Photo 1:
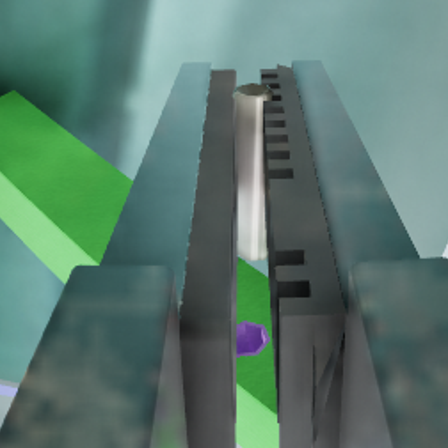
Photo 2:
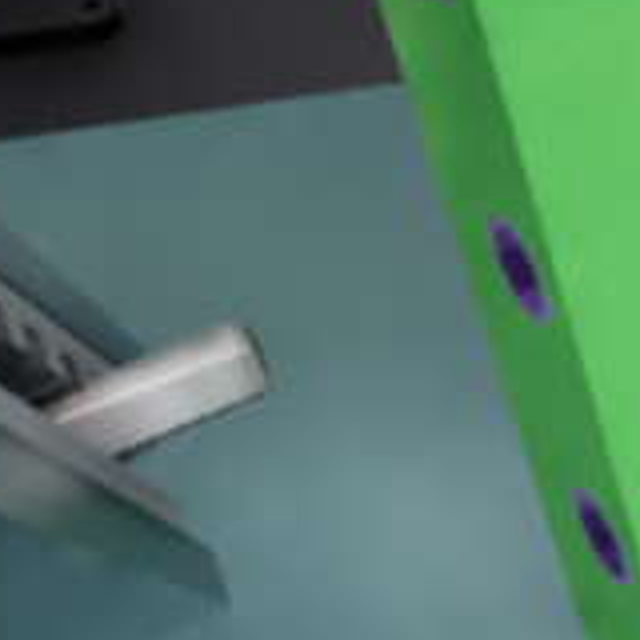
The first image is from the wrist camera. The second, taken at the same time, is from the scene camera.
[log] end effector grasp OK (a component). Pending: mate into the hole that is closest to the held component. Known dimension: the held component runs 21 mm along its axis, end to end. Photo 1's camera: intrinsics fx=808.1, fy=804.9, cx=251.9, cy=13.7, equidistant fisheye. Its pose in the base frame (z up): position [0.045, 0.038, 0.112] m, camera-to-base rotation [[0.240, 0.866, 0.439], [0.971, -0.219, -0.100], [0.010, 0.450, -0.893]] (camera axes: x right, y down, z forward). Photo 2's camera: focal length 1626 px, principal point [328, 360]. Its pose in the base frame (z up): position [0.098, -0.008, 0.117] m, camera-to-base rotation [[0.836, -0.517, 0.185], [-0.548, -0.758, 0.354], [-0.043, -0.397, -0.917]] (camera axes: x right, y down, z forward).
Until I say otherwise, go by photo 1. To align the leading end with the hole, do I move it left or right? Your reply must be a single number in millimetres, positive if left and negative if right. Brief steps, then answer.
Leading end at [255, 252], hole at [245, 339]
Gap along the axis ≈ 13.2 mm
Pushed straight in, it lands at [266, 324]
Its miss has a component of 22.6 px right
Scale that way ≈ 7.87 px/mm
Offset = 22.6 / 7.87 = 2.9 mm
=> 2.9
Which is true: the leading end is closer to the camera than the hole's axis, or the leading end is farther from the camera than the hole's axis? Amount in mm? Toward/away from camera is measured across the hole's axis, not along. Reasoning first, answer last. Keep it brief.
Photo 1: leading end at [255, 252], hole at [245, 339]
Photo 2: leading end at [259, 354], hole at [518, 270]
Let g be the gap along the axis, d the offset away from photo 1's camera, and s the offset to the right in photo 1
s ≈ 2.9 mm
In photo 1 it looks 10.0 mm out along the axis: 0.65 g + 0.76 d - 0.02 s = 10.0
In photo 2 it looks 13.5 mm out along the axis: 0.97 g + 0.23 d + 0.13 s = 13.5
Solving: g = 13.0 mm, d = 2.1 mm
=> Farther, 2.1 mm
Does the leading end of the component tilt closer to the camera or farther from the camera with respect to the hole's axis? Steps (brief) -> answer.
Leading end at [255, 252]
20 mm back along its center line: [252, 97]
If it were straight, that would be at [234, 114]
The difference has a component of 16.2 px farther from the camera
At about 5.14 px/mm, that's 16.2 / 5.14 = 3.2 mm
Its tail end leans asin(3.2 / 20) = 9° that way, so its leading end points closer to the camera
=> Closer
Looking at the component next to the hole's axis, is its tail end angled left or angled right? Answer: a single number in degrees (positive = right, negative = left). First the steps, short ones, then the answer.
Leading end at [255, 252]
20 mm back along its center line: [252, 97]
If it were straight, that would be at [234, 114]
The difference has a component of 21.5 px right
At about 9.47 px/mm, that's 21.5 / 9.47 = 2.3 mm
Its tail end leans asin(2.3 / 20) = 7° that way, so its leading end points left
=> 7
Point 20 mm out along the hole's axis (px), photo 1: [225, 224]
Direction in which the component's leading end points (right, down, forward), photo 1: [0.01, 0.96, 0.29]
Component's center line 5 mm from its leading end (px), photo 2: [168, 393]
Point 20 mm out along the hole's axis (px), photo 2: [148, 439]
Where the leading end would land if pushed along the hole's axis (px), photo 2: [491, 249]
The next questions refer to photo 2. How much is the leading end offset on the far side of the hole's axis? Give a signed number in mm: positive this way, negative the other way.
3.1
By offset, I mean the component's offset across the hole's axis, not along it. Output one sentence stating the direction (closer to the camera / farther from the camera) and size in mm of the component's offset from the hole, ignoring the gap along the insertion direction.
The component is 3.1 mm farther from the camera.
